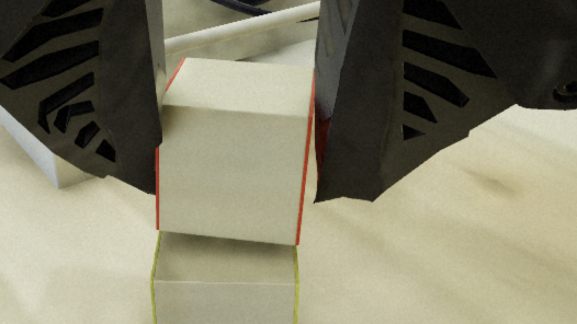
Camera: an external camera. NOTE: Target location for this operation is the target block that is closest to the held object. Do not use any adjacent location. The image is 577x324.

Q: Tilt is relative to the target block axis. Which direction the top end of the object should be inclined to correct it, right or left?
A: It should be inclined to the left.
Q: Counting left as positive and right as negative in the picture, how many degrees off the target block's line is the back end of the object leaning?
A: -3°
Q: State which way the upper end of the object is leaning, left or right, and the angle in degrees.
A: Right, 3 degrees
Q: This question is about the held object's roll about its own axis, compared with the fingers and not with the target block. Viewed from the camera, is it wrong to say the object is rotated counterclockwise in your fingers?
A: Yes
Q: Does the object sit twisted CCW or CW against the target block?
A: It sits twisted 6° CW.
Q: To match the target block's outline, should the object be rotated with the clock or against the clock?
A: against
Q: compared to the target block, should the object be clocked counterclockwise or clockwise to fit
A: counterclockwise
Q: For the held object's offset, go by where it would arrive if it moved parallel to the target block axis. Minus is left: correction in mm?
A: -1.9 mm
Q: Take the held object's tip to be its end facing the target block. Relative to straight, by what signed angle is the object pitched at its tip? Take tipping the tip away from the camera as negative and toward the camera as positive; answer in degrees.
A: +4°
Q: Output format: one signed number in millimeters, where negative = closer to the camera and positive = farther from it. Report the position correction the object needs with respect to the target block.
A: -9.5
